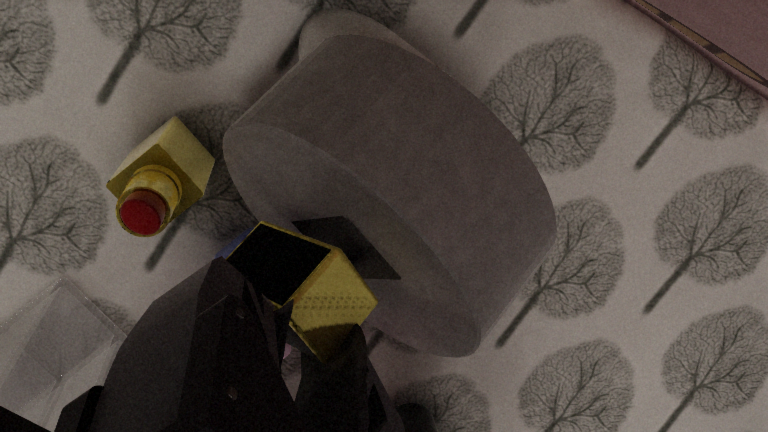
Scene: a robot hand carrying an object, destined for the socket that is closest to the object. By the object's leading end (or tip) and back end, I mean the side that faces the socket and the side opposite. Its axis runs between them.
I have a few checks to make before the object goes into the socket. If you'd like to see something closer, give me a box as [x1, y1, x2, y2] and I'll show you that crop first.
[240, 170, 440, 370]
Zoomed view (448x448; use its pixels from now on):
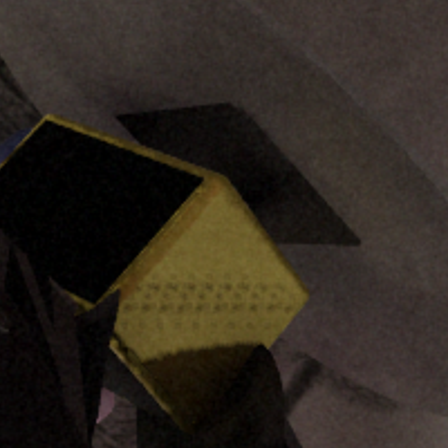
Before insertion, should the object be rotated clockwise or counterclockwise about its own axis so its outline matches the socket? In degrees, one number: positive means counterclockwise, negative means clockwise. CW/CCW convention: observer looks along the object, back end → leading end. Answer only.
19.1
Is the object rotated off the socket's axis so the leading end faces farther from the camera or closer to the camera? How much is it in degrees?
Closer, 1.4 degrees
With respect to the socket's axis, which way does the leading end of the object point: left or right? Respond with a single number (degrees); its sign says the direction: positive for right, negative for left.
-0.8
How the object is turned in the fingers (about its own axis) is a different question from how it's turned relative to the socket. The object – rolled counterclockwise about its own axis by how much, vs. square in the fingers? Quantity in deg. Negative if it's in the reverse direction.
-9.5
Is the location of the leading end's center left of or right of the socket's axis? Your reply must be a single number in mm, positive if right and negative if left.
-2.8
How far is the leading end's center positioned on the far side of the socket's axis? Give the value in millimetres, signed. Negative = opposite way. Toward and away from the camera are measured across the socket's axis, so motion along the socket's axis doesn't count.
-2.6
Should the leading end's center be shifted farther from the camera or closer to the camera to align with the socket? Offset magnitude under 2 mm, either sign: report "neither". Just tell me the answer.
Farther
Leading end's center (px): (181, 198)
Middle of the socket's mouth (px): (232, 177)
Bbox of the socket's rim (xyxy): [113, 101, 365, 246]
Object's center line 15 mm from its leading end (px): (96, 295)
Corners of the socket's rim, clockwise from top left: (113, 115), (236, 101), (365, 246), (229, 241)
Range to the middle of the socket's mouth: 21.8 cm
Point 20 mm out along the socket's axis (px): (122, 301)
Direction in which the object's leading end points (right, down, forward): [0.61, -0.71, 0.35]
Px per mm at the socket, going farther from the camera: 2.7
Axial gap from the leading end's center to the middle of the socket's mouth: 7.0 mm
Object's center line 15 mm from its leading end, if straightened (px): (95, 293)
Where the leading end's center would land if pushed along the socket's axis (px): (219, 156)
